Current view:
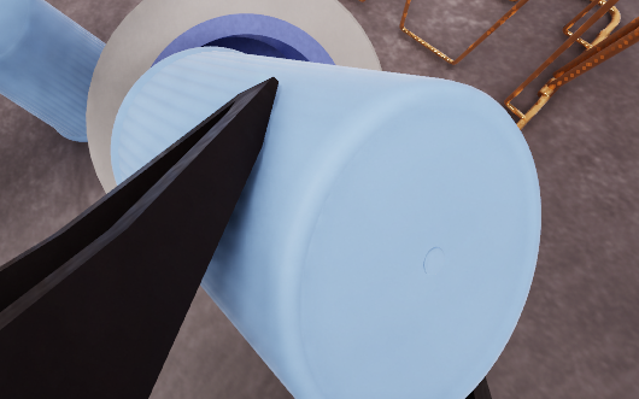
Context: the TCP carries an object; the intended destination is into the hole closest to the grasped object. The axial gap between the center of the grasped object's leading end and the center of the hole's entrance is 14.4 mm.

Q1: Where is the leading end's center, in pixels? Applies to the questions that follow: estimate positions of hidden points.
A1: (213, 144)

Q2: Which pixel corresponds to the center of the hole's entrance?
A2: (247, 125)

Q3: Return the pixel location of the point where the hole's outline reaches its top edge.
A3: (247, 34)

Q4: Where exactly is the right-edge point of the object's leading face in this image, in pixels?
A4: (295, 136)

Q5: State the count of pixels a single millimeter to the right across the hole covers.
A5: 2.2

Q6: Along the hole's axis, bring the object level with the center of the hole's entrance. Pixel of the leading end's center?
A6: (210, 136)

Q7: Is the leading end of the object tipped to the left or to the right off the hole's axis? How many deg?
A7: Left, 15 degrees

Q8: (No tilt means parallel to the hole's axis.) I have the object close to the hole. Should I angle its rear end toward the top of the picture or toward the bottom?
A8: Bottom

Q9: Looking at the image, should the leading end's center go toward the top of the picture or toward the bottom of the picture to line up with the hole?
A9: Up

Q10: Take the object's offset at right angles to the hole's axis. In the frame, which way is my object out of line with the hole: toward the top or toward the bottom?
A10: bottom

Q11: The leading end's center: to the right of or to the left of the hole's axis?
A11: Left

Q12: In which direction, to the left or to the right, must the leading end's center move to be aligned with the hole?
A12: Right

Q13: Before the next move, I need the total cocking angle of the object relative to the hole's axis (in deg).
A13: 15 degrees
